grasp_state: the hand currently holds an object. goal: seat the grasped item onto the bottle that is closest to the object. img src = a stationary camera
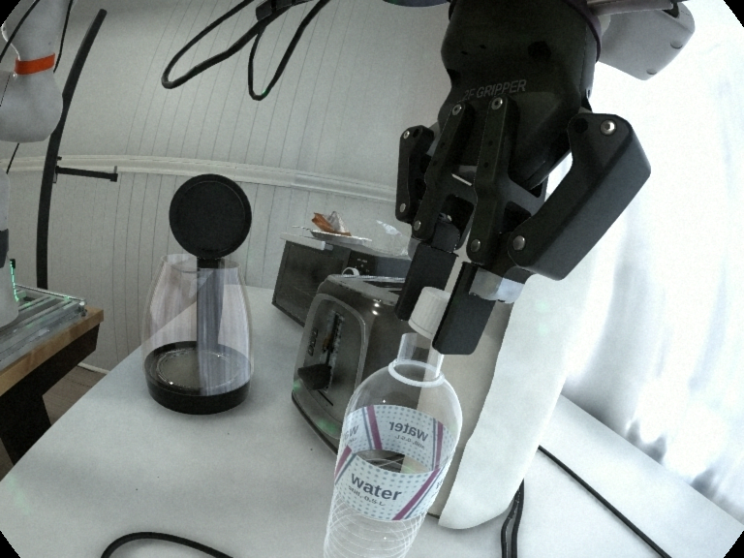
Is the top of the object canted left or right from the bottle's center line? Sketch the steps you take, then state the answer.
Lower end at (435, 332)
10 mm back along its center line: (444, 313)
If it were straight, that would be at (440, 312)
The difference has a component of 4.1 px right
At about 2.15 px/mm, that's 4.1 / 2.15 = 1.9 mm
Its top leans asin(1.9 / 10) = 11° that way, so its lower end points left
Answer: right
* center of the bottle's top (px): (424, 340)
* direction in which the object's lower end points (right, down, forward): [-0.36, 0.92, 0.17]
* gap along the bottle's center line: 6.0 mm
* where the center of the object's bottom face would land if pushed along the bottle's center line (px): (432, 344)
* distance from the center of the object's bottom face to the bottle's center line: 5.4 mm
